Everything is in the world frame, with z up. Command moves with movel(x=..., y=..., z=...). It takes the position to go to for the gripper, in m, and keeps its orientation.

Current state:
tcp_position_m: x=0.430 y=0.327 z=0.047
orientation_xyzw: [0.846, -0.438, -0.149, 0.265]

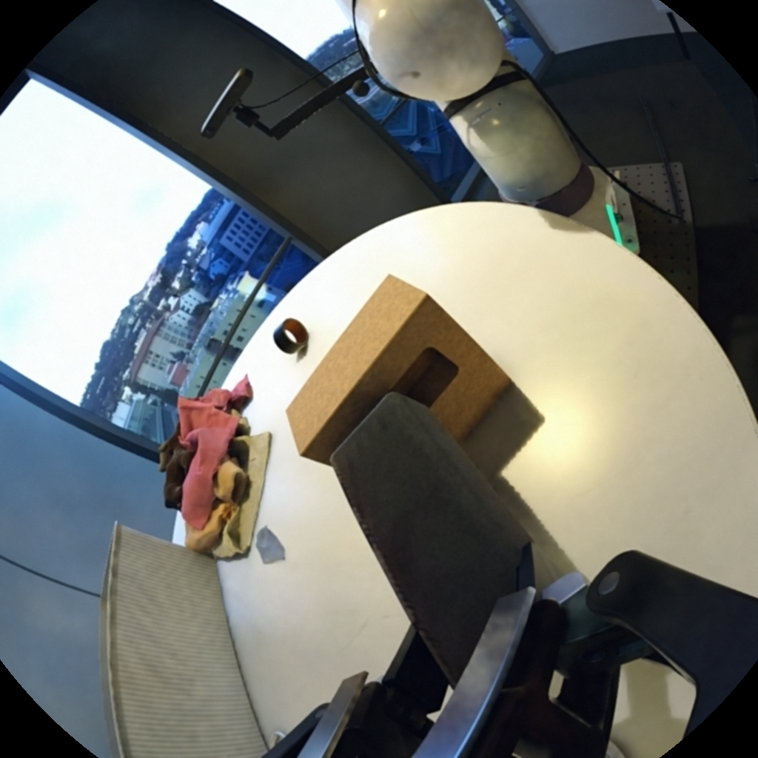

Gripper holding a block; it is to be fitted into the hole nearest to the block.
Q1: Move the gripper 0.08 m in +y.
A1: movel(x=0.430, y=0.407, z=0.047)
